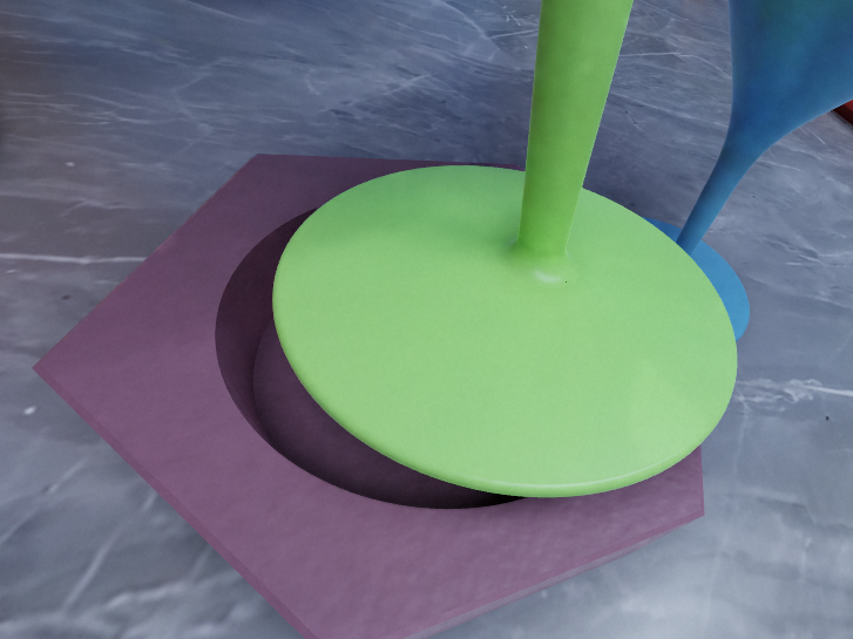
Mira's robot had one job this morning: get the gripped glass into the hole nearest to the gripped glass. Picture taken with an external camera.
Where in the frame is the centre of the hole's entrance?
[460, 316]

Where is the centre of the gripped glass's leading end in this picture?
[532, 295]

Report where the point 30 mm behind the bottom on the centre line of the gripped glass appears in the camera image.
[574, 74]

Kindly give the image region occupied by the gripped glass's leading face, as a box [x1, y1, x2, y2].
[277, 175, 730, 498]

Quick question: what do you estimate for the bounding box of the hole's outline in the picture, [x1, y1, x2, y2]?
[215, 190, 644, 508]

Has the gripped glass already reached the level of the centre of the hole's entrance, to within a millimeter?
no

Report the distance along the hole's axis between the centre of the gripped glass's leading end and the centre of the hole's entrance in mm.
12.4 mm

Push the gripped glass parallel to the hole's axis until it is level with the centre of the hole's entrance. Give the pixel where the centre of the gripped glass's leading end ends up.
[521, 342]

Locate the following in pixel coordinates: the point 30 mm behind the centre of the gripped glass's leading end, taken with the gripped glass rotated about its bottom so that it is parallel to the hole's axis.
[581, 83]

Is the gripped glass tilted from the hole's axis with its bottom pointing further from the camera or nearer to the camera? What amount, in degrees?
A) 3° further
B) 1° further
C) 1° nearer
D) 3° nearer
D

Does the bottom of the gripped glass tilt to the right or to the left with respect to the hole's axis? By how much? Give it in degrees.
right, 2°

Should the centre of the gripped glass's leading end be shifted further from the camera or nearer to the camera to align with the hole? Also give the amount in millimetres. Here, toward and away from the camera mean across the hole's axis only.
further, 3.9 mm

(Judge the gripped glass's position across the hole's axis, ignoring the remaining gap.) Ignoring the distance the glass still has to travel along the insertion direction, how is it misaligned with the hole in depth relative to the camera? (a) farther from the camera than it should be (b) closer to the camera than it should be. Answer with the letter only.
b
